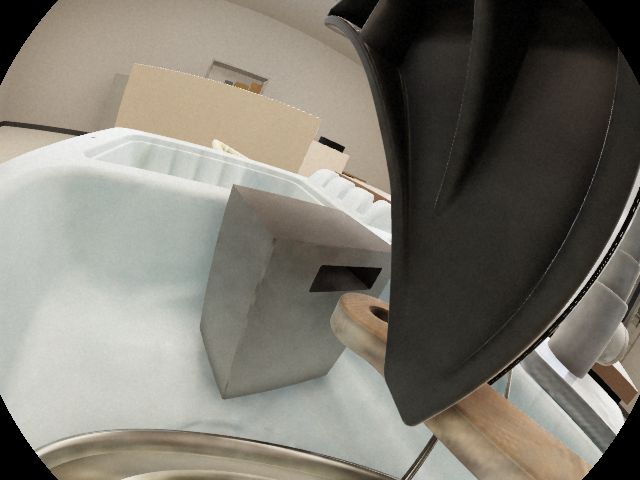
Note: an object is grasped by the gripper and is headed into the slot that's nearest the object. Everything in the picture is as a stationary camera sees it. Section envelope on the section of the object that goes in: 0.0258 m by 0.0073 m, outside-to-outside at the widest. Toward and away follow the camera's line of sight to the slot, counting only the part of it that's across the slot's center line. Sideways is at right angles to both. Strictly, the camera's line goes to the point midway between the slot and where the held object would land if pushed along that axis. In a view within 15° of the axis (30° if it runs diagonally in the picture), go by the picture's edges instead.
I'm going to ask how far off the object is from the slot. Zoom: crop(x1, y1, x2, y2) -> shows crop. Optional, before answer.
crop(250, 190, 540, 480)
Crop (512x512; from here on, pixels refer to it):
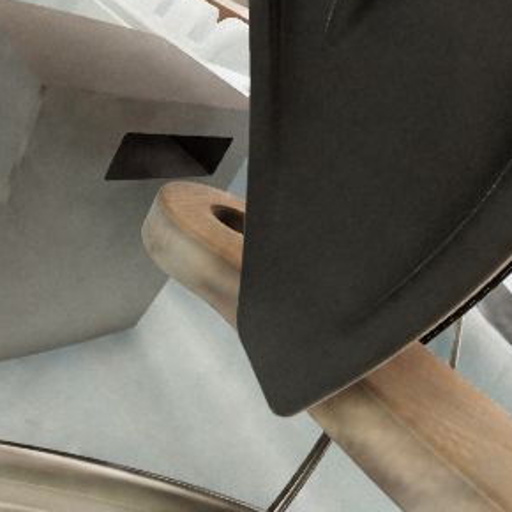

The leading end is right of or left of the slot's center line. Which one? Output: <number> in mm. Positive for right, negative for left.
-3.9

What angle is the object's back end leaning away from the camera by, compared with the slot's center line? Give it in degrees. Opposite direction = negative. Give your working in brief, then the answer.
If it were straight, the object would be seen about 62° from end-on
It's seen about 44° from end-on
Its back end leans 62 - 44 = 18° closer to the camera, so its leading end points farther from the camera
Answer: -18

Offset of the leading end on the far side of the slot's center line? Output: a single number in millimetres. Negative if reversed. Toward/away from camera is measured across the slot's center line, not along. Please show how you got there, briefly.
Leading end at (186, 199), slot at (175, 157)
Gap along the axis ≈ 5.8 mm
Pushed straight in, it lands at (166, 179)
Its miss has a component of 9.2 px farther from the camera
Scale that way ≈ 3.03 px/mm
Offset = 9.2 / 3.03 = 3.0 mm
Answer: 3.0
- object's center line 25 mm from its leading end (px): (277, 288)
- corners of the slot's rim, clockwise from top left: (125, 132), (234, 137), (212, 175), (102, 180)
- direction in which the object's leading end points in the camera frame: [-0.38, -0.29, 0.88]
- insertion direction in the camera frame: [-0.52, -0.49, 0.70]
